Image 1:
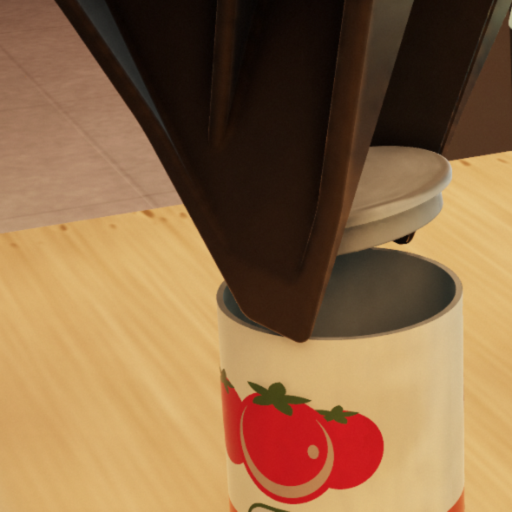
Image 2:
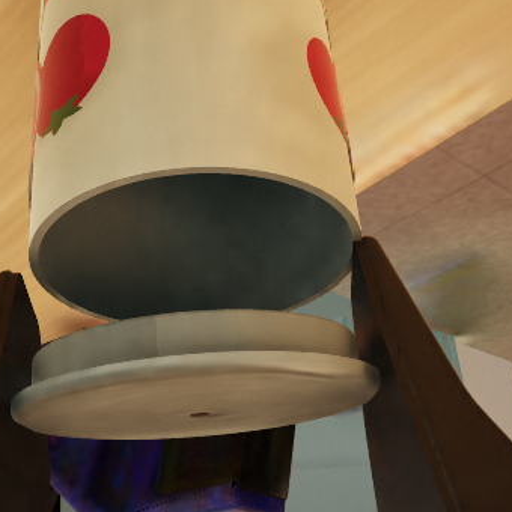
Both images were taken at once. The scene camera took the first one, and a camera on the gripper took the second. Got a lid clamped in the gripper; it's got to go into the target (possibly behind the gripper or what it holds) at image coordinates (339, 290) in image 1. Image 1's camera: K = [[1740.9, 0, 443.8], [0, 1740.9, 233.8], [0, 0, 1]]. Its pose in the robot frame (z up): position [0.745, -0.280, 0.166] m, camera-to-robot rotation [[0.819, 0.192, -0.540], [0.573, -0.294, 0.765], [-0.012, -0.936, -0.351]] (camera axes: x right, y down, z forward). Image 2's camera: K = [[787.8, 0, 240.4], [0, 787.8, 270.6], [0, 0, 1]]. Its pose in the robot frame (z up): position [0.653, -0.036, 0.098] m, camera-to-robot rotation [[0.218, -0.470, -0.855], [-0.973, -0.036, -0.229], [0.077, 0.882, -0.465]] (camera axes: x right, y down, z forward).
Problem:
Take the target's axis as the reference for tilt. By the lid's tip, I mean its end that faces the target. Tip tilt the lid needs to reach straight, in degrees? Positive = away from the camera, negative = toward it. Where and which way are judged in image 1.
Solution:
+3.1°
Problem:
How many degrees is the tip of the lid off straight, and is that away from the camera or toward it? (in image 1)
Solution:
3.1°, toward the camera
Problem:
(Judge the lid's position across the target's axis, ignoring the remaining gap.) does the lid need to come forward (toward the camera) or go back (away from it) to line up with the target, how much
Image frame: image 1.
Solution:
forward, 1.9 mm
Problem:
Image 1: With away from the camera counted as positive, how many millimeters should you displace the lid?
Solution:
-1.9 mm
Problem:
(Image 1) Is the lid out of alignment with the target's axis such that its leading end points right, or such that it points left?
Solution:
Right
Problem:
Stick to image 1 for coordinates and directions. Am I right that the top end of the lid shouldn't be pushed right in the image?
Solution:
No
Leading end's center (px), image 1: [329, 221]
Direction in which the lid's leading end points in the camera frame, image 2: [-0.09, -0.94, 0.33]
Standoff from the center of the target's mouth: 12.5 mm
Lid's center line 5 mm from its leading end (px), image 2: [198, 394]
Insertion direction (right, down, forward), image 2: [-0.08, -0.88, 0.46]
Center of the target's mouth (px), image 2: [198, 263]
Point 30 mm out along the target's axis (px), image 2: [211, 487]
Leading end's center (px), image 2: [196, 356]
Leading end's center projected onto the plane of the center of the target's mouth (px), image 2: [191, 270]
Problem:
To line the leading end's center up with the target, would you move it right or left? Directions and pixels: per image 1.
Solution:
Right
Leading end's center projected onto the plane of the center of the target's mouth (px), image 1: [331, 286]
